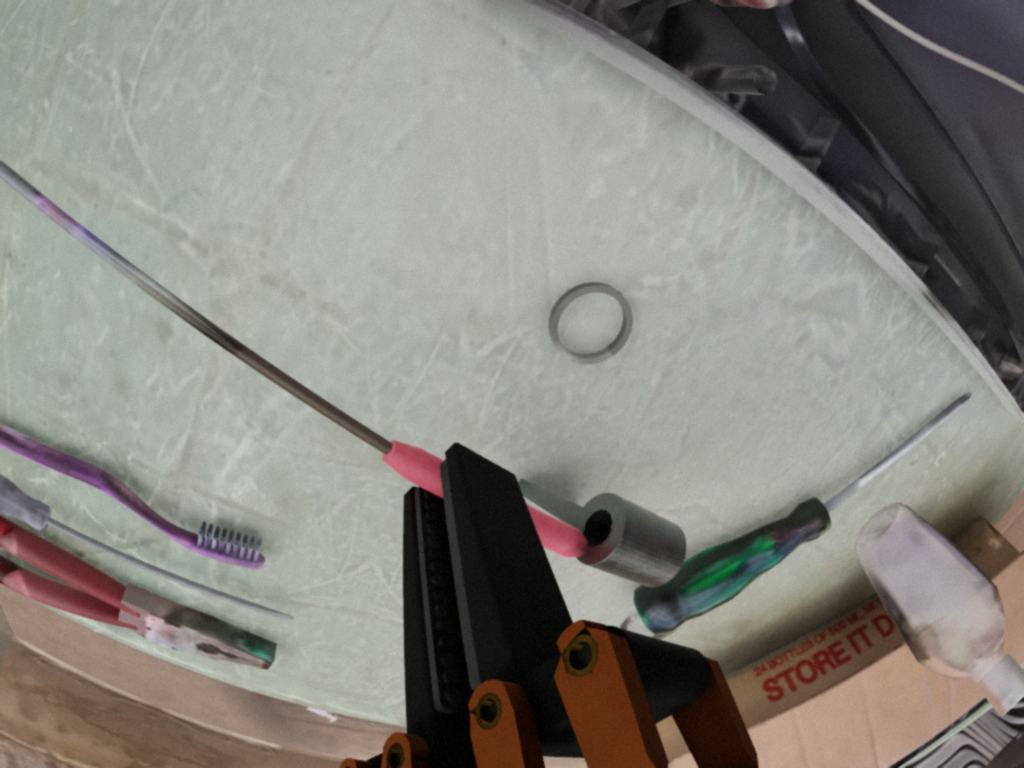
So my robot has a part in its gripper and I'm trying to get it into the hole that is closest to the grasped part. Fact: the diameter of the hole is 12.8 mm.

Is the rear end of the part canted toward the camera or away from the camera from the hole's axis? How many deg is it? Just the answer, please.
toward, 5 degrees

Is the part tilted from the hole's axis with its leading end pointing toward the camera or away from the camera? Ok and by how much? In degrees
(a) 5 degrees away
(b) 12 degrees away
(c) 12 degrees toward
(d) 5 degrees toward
a

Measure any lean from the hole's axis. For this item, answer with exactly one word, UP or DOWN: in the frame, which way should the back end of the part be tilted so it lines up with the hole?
DOWN

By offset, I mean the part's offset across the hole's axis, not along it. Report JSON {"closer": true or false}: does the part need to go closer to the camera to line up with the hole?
{"closer": true}

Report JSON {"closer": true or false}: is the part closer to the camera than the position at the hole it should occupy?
{"closer": false}
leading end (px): (579, 546)
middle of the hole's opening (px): (597, 528)
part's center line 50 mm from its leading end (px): (459, 484)
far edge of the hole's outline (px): (585, 523)
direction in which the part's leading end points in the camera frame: [0.71, 0.51, 0.48]
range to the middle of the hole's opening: 16.9 cm
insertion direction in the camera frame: [0.78, 0.46, 0.42]
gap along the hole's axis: 1 mm
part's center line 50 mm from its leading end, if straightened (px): (448, 491)
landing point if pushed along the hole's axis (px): (581, 547)
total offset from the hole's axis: 9 mm
